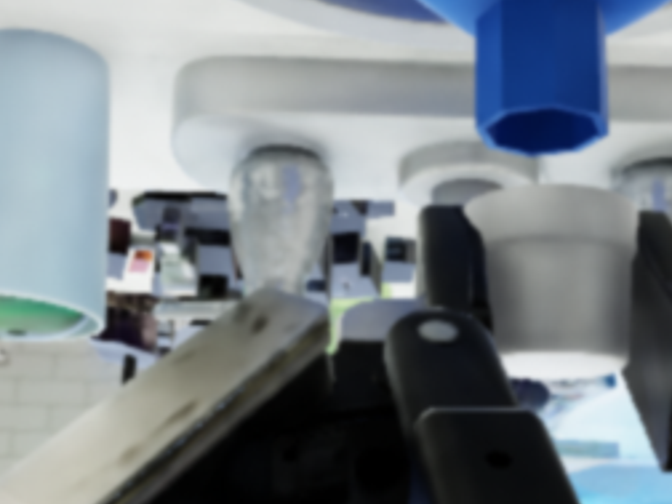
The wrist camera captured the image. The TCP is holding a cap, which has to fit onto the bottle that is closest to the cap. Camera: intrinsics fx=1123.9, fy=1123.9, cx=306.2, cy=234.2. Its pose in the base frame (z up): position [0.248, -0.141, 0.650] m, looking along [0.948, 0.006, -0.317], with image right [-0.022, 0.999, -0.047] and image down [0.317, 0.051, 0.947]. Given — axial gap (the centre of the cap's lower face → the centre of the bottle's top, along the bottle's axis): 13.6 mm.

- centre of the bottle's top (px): [541, 132]
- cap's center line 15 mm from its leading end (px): [549, 311]
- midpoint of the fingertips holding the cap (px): [538, 263]
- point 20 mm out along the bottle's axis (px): [544, 257]
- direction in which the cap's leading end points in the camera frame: [0.05, -0.95, 0.31]
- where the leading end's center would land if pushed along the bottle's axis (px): [545, 127]
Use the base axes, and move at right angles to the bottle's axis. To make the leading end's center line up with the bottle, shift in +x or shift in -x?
+x
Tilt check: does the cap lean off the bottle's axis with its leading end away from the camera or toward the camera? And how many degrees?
toward, 1°
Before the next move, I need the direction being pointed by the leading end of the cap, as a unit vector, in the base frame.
[-0.01, 0.00, -1.00]
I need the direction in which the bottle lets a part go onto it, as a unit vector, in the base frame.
[0.00, 0.00, -1.00]
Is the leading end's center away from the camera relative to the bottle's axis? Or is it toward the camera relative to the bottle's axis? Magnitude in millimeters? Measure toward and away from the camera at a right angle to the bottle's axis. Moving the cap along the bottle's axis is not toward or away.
toward, 2 mm
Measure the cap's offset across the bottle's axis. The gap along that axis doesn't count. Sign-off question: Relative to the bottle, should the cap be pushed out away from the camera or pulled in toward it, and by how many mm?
Out away from the camera, 2 mm
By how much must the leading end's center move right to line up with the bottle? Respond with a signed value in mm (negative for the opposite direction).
-1
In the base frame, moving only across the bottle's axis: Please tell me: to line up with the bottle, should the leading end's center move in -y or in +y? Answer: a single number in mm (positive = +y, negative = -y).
0
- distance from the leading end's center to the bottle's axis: 2 mm
